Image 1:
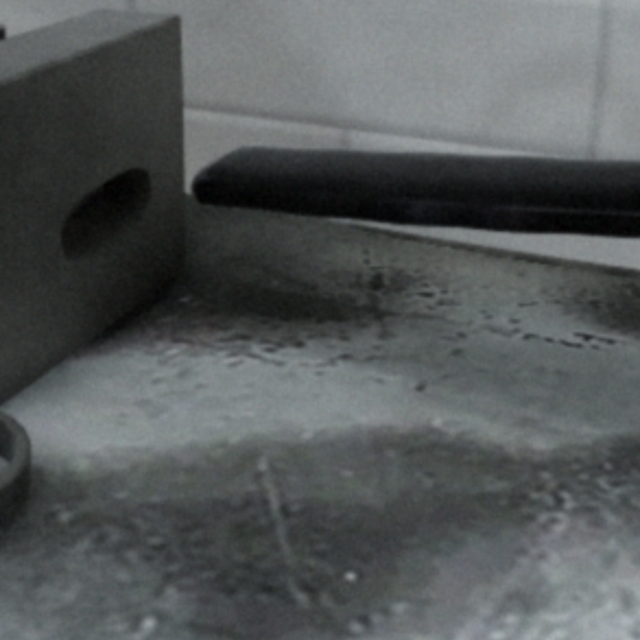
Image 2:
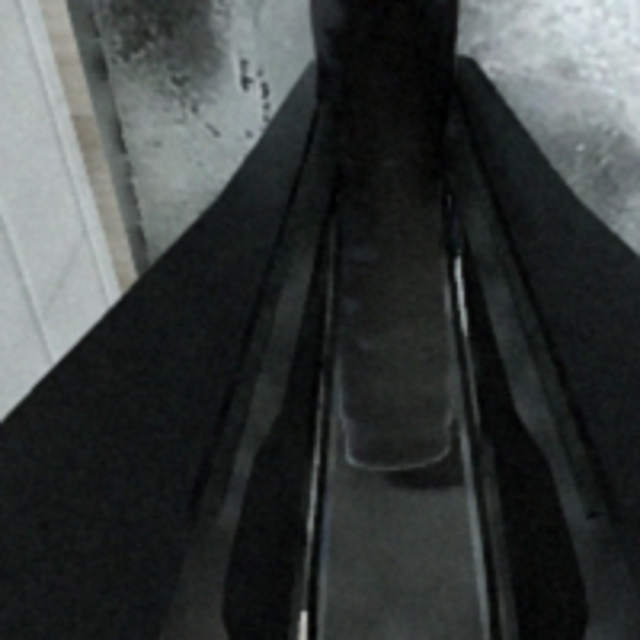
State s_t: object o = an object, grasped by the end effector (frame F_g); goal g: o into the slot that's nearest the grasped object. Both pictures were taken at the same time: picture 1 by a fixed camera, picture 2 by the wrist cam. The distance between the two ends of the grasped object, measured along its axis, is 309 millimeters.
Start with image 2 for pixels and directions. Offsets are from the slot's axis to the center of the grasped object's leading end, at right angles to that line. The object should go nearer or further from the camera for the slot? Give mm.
Further, 8 mm.
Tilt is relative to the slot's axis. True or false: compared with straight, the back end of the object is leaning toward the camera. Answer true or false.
true
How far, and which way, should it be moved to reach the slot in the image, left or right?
8 mm right
